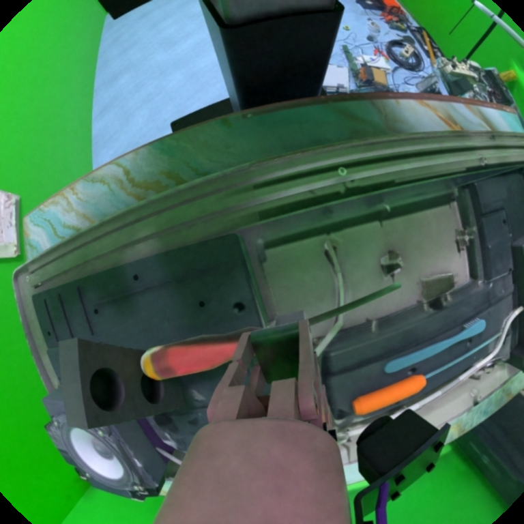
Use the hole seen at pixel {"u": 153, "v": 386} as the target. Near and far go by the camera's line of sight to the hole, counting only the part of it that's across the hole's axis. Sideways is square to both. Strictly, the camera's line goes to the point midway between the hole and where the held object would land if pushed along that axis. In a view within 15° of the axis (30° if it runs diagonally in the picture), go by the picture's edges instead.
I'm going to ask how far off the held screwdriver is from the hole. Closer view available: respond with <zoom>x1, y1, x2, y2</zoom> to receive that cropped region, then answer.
<zoom>100, 280, 260, 440</zoom>
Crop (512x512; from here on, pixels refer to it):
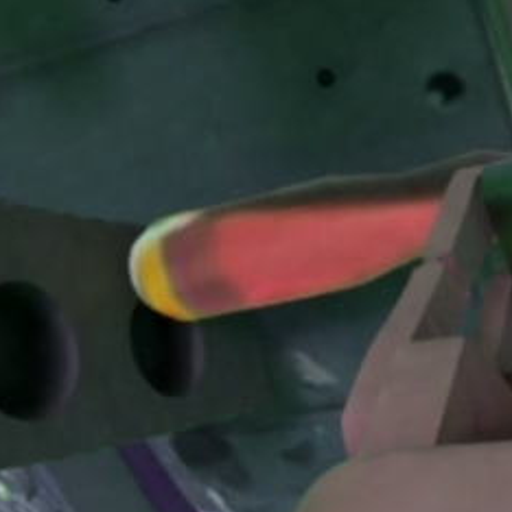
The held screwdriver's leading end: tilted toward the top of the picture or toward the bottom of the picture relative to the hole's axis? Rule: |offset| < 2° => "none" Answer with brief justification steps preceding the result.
Leading end at (154, 273)
50 mm back along its center line: (321, 240)
If it were straight, that would be at (321, 244)
The difference has a component of 3.5 px toward the top of the picture
At about 4.12 px/mm, that's 3.5 / 4.12 = 0.8 mm
Its back end leans asin(0.8 / 50) = 1° that way, so its leading end points toward the bottom of the picture
Answer: none
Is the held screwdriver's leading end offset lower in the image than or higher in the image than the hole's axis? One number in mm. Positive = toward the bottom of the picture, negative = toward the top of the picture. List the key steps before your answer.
Leading end at (154, 273), hole at (169, 342)
Gap along the axis ≈ 1.0 mm
Pushed straight in, it lands at (151, 273)
Its miss has a component of 70.1 px toward the top of the picture
Scale that way ≈ 3.75 px/mm
Offset = 70.1 / 3.75 = 18.7 mm
Answer: -18.7
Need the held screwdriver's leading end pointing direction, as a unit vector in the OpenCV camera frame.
[-0.95, 0.30, 0.05]
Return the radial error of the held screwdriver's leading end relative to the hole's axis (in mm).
18.8 mm
